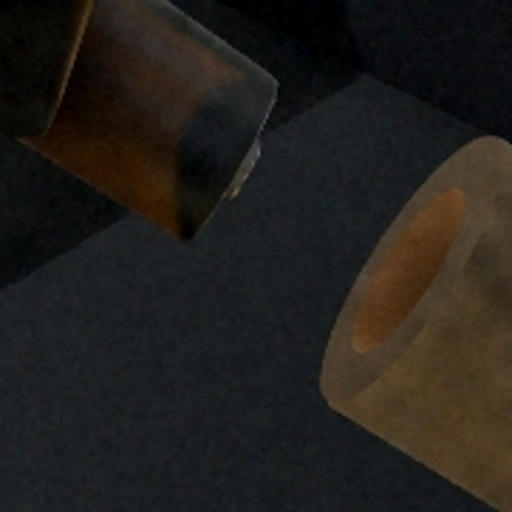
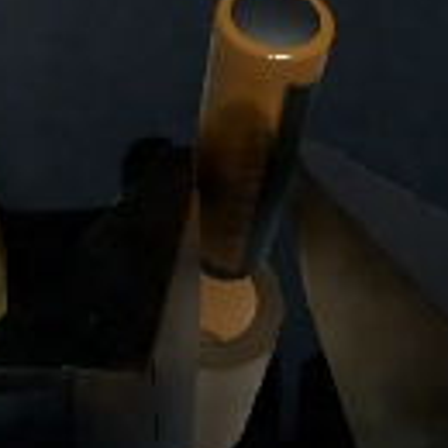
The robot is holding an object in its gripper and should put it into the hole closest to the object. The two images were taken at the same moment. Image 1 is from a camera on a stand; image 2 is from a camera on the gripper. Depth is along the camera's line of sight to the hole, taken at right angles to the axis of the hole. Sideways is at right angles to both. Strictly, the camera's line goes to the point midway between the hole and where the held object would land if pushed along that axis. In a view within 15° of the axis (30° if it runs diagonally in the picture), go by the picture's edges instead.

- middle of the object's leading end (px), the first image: (245, 173)
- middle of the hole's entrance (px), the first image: (405, 270)
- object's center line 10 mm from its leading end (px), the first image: (129, 96)
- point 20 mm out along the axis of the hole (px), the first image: (190, 121)
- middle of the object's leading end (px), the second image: (224, 246)
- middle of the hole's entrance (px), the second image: (213, 296)
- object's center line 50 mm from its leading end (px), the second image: (274, 17)
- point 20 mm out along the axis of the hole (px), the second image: (225, 238)
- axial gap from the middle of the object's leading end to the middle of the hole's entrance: 14.4 mm
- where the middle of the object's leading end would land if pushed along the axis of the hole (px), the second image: (215, 287)
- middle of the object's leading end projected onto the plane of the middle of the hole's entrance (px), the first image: (395, 276)
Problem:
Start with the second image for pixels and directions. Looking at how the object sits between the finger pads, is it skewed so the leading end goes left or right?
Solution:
left
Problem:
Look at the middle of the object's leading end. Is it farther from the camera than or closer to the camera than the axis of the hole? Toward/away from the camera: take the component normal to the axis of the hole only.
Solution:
farther
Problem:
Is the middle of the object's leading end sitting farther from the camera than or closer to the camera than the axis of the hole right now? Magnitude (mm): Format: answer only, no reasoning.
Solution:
farther, 1.8 mm
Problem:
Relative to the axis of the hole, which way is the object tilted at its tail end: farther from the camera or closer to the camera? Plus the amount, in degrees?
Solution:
farther, 2°
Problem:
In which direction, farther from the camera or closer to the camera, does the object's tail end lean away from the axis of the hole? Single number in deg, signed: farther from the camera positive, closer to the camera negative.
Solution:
2
